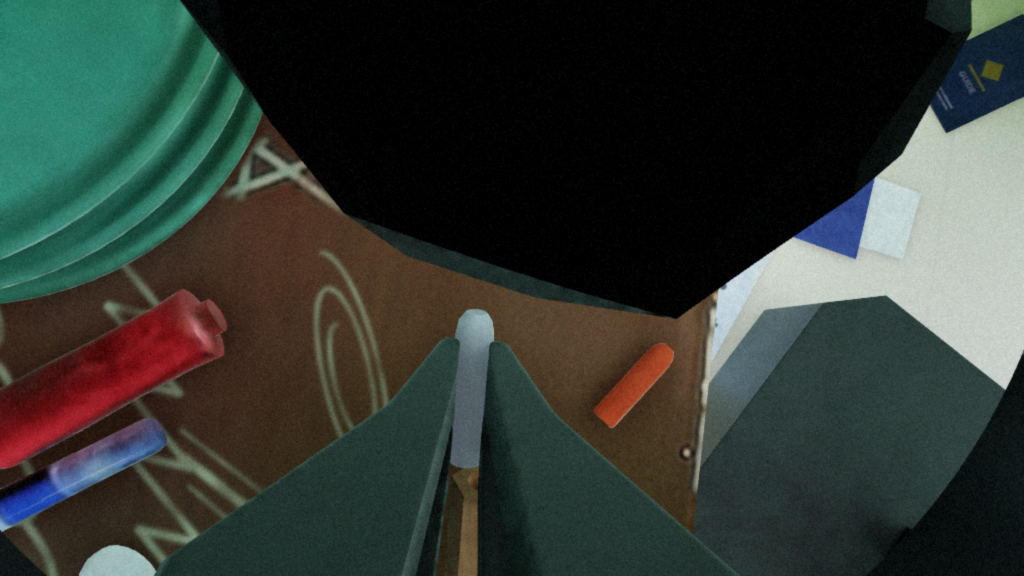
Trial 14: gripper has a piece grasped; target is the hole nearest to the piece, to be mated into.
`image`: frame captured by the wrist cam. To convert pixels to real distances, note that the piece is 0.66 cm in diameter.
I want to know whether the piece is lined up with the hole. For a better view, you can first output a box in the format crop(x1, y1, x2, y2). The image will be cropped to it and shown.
crop(340, 286, 630, 576)
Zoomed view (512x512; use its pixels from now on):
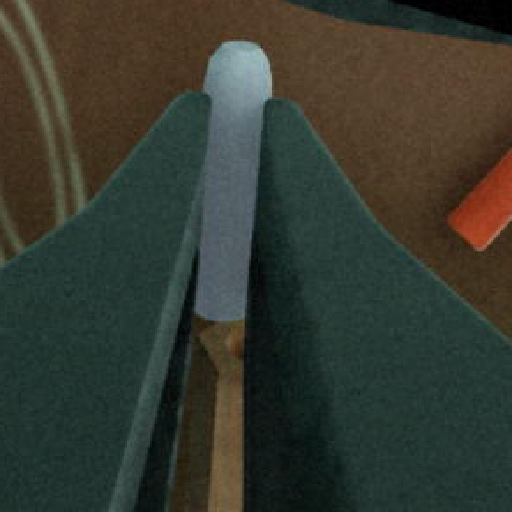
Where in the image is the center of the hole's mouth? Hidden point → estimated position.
(260, 344)
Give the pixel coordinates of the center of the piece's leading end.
(221, 308)
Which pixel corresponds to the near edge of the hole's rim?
(259, 365)
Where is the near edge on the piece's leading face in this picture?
(219, 324)
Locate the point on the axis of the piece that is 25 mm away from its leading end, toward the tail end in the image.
(238, 75)
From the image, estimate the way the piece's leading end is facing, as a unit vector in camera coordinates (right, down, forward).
[-0.08, 0.97, 0.24]
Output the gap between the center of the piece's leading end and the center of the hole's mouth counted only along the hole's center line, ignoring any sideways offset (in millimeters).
8 mm
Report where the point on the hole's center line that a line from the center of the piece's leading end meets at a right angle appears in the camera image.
(266, 278)
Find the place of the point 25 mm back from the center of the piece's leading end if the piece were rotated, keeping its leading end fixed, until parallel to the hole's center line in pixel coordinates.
(237, 87)
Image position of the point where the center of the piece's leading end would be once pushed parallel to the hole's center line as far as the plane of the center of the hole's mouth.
(216, 376)
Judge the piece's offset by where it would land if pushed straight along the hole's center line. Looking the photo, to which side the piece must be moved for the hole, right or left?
Right
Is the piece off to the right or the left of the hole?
It's off to the left.
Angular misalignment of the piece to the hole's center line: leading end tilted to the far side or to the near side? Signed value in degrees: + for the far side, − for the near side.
-7
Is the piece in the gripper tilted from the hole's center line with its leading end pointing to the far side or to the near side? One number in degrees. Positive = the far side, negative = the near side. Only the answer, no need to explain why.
-7
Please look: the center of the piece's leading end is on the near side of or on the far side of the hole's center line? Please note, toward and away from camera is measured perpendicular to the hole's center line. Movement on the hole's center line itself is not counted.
Near side
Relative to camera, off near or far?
Near
